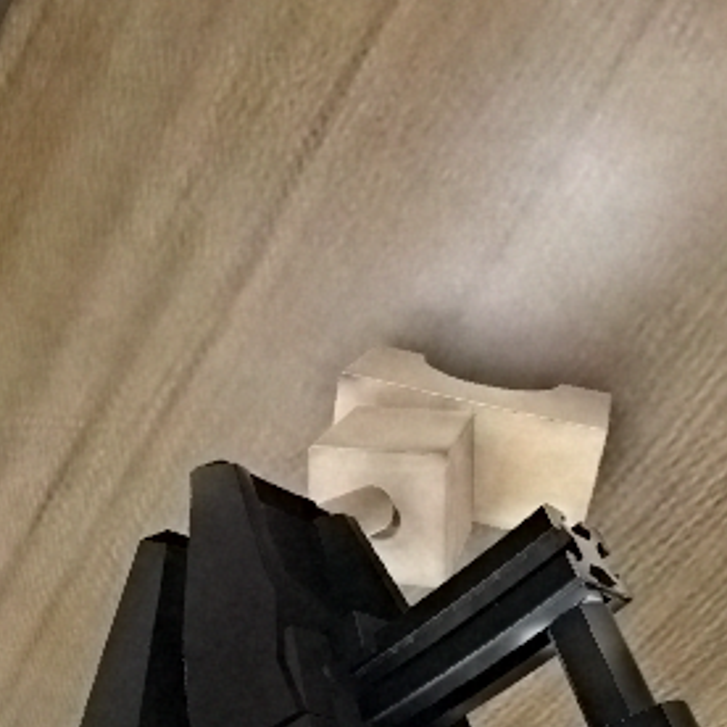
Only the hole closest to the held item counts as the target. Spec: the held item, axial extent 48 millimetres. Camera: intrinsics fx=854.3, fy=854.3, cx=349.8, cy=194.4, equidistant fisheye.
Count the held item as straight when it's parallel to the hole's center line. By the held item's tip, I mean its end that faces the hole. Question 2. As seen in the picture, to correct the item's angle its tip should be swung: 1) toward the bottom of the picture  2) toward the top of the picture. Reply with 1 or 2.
2

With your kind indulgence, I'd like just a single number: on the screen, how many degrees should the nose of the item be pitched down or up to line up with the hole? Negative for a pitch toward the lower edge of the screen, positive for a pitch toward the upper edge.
+11°

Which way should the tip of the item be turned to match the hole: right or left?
Left

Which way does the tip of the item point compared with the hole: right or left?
Right

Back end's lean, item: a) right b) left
b

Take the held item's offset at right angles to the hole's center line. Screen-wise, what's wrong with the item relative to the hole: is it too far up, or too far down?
It's too far up on the screen.

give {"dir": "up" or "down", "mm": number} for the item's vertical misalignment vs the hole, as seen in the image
{"dir": "up", "mm": 5}

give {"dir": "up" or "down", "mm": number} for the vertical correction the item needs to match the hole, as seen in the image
{"dir": "down", "mm": 5}
